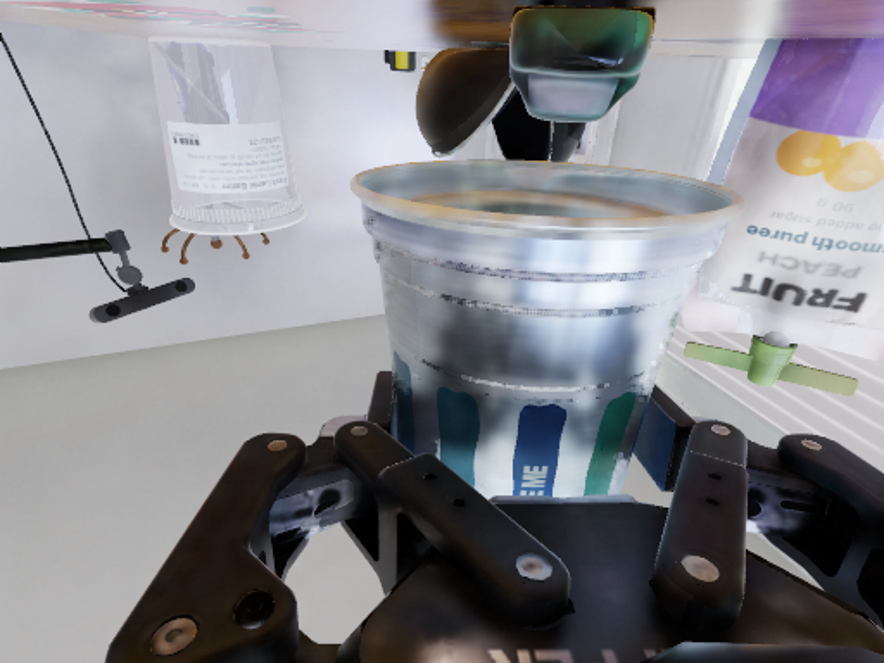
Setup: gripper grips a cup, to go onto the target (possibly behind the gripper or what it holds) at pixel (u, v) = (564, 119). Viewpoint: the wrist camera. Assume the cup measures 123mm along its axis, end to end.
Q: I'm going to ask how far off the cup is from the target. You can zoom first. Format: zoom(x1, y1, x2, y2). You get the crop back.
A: zoom(300, 0, 820, 520)
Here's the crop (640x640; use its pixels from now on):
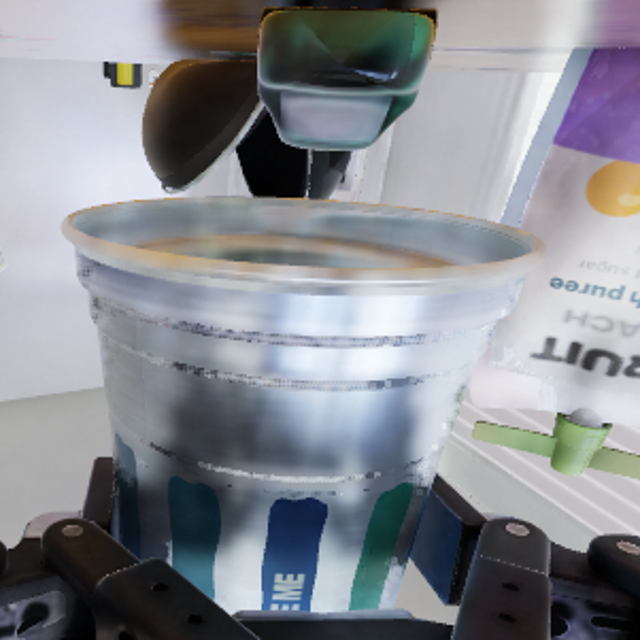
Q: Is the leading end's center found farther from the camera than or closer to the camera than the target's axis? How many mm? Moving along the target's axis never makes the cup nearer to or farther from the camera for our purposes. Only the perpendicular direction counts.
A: Can't tell exactly from this view: probably between 9 mm closer and 10 mm farther. A closer look or another angle would help.
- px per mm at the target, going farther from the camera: 0.5
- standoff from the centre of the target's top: 15 mm
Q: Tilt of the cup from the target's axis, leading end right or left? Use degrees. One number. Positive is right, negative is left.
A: -1
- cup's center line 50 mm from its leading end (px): (268,428)
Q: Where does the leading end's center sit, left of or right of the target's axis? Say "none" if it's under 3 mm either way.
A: left
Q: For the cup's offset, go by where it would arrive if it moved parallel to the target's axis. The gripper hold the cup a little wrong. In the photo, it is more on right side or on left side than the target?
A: Left side
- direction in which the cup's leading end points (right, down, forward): [0.03, -0.90, -0.43]
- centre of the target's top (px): (325,147)
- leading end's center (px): (290,219)
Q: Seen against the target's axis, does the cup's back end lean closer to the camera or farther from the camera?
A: closer
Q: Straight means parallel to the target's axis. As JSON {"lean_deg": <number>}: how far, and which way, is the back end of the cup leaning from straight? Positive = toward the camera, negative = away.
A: {"lean_deg": 3}
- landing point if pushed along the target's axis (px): (299,145)
